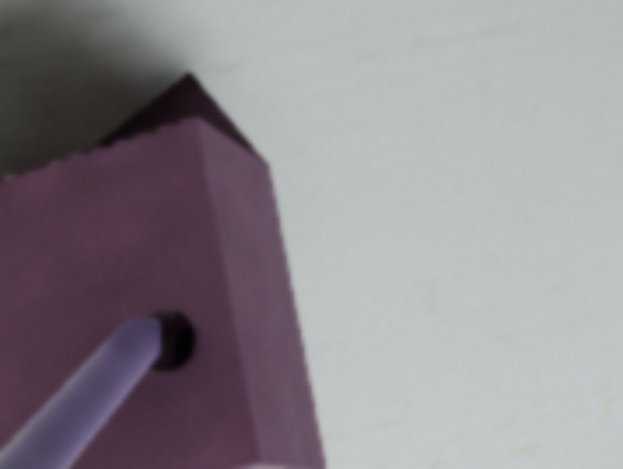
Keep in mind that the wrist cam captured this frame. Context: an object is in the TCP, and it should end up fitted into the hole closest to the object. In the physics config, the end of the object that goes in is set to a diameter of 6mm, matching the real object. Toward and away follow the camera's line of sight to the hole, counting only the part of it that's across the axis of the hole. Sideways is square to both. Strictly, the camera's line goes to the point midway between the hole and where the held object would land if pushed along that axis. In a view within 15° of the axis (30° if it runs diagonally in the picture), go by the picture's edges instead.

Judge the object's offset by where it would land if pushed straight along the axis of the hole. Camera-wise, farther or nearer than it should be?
Farther
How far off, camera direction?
1.2 mm too far from the camera.
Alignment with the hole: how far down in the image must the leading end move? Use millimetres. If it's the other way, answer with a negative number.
1.5
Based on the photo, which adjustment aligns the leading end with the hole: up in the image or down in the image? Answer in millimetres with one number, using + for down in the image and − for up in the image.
1.5
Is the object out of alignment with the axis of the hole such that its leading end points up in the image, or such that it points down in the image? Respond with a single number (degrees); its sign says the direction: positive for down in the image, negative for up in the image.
-12.4
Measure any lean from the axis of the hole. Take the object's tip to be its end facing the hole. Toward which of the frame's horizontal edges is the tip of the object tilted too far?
Toward the top edge
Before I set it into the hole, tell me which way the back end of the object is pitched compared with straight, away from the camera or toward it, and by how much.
Toward the camera by 13.5°
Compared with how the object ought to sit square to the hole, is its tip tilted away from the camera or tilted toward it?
Away from the camera
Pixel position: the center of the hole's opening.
(165,340)
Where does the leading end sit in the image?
(153,324)
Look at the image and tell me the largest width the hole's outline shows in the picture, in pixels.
63
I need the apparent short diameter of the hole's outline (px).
58
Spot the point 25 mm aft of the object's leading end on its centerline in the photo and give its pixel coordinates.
(121,361)
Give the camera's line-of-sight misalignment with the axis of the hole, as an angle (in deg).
18.6
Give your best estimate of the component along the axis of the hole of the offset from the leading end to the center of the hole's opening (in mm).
3.3
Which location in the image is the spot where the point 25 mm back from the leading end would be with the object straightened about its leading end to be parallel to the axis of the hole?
(89,303)
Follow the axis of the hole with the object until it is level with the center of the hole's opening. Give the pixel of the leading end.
(161,327)
